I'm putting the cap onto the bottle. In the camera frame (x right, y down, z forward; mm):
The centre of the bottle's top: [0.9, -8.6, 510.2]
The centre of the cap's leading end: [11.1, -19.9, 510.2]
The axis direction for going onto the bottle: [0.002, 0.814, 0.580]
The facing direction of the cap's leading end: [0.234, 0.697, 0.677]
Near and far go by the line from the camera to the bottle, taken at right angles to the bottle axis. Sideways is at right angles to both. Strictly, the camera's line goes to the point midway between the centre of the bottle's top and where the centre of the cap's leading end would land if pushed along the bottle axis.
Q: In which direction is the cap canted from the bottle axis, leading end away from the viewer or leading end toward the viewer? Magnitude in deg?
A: away, 9 degrees
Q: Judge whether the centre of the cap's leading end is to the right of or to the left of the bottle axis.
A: right
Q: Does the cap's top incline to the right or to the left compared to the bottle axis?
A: left
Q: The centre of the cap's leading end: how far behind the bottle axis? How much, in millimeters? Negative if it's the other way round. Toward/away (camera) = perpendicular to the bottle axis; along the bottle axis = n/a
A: 7
